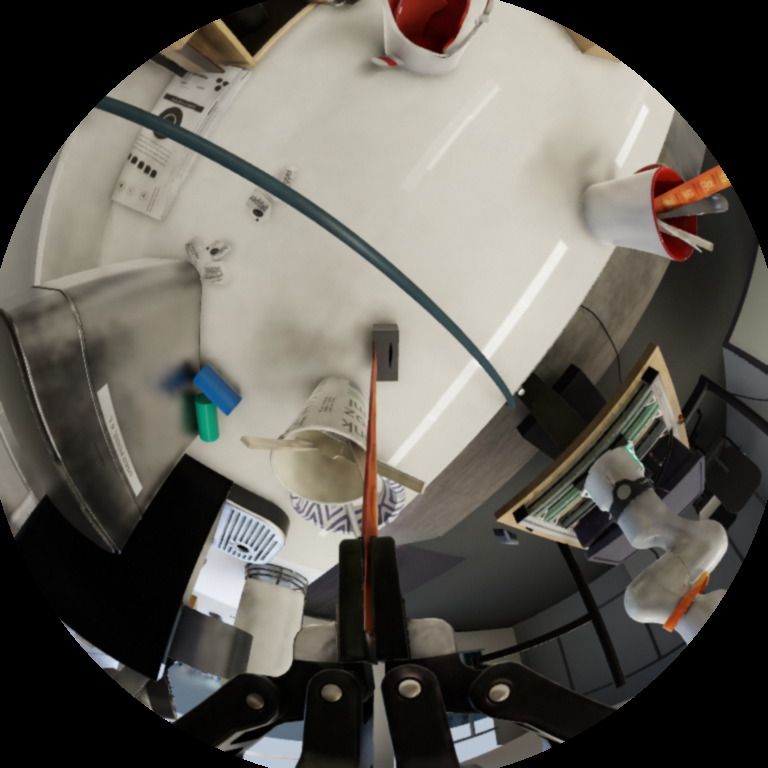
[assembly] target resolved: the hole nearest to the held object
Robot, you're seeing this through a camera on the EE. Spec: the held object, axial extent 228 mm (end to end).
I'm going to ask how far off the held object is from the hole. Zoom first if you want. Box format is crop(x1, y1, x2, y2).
crop(320, 320, 420, 420)
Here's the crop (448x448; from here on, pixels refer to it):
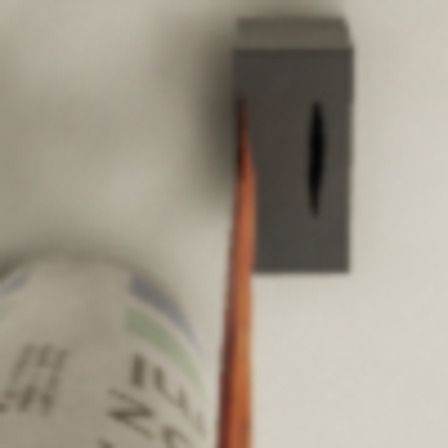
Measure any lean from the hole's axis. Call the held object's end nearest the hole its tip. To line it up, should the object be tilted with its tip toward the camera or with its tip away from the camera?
Tilt it 2° with its tip toward the camera.
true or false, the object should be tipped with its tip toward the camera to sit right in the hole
true
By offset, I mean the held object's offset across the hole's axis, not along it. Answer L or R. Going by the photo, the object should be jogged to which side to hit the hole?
R
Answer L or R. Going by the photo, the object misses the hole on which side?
L
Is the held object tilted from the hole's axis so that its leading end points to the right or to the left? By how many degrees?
0 degrees
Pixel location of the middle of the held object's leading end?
[245, 155]
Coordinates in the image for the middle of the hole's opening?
[317, 162]
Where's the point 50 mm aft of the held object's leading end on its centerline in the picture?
[242, 249]
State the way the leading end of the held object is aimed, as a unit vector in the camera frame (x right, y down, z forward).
[-0.02, -0.42, 0.91]
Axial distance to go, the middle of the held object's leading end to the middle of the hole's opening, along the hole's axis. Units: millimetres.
Can't tell exactly at this size: probably 0 to 23 mm. A closer look would help.
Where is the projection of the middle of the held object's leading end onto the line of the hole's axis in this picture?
[317, 165]
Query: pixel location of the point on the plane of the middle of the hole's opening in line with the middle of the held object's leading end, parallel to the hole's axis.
[245, 152]
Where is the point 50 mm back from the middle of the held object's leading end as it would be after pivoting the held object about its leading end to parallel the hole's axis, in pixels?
[242, 257]
